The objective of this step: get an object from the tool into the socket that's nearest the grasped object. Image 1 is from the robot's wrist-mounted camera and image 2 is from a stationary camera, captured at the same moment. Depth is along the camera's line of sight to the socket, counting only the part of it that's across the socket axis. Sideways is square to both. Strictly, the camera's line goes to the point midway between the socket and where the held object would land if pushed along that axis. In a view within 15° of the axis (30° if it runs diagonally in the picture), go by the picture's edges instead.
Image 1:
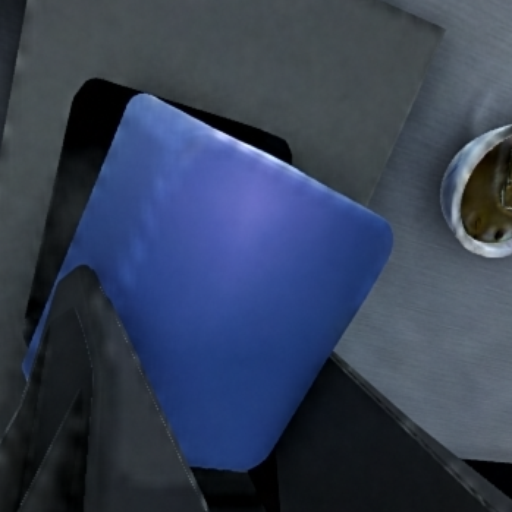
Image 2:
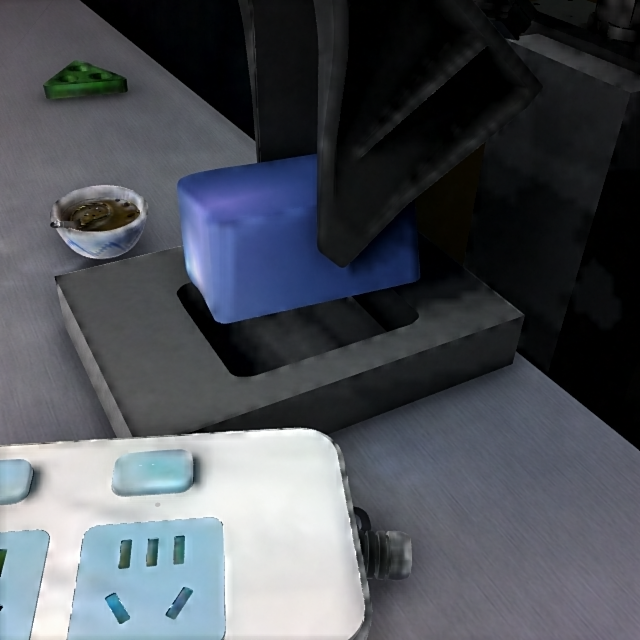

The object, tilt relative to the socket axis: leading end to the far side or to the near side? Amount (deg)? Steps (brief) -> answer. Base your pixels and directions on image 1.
If it were straight, the object would be seen about 25° from end-on
It's seen about 33° from end-on
Its tail end leans 33 - 25 = 8° to the far side, so its leading end points to the near side
=> near side, 8°

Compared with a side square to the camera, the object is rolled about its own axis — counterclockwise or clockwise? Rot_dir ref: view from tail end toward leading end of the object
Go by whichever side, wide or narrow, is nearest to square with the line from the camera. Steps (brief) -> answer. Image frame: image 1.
Across its leading end, its midline runs from (114, 389) to (234, 136)
Square to the camera, that would run from (67, 369) to (274, 172)
So it's rolled about 25° counterclockwise
=> counterclockwise

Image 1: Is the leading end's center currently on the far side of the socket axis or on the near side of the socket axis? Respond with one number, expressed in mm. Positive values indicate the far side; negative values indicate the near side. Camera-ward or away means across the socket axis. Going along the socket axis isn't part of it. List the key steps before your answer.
Image 1: leading end at (169, 272), socket at (154, 249)
Image 2: leading end at (297, 273), socket at (295, 303)
Let g be the gap along the axis, d the offset away from image 1's camera, and s the offset to the right in image 1
s ≈ 0.5 mm
In image 1 it looks 7.1 mm out along the axis: 0.38 g + 0.93 d = 7.1
In image 2 it looks 10.8 mm out along the axis: 0.81 g + 0.56 d + 0.19 s = 10.8
Solving: g = 11.1 mm, d = 3.1 mm
=> 3.1

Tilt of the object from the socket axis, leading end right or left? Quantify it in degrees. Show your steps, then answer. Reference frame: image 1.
Leading end at (169, 272)
30 mm back along its center line: (221, 327)
If it were straight, that would be at (197, 324)
The difference has a component of 20.4 px right
At about 4.64 px/mm, that's 20.4 / 4.64 = 4.4 mm
Its tail end leans asin(4.4 / 30) = 8° that way, so its leading end points left
=> left, 8°

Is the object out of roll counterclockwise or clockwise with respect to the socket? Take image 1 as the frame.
clockwise

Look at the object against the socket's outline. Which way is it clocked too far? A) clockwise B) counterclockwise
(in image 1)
A
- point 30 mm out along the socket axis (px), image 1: (178, 293)
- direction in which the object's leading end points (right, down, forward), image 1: [-0.39, -0.47, 0.79]
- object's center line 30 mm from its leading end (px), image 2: (291, 194)
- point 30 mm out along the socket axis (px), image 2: (297, 233)
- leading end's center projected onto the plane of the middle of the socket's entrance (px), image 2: (297, 298)
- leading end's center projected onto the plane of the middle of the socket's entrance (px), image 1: (161, 257)
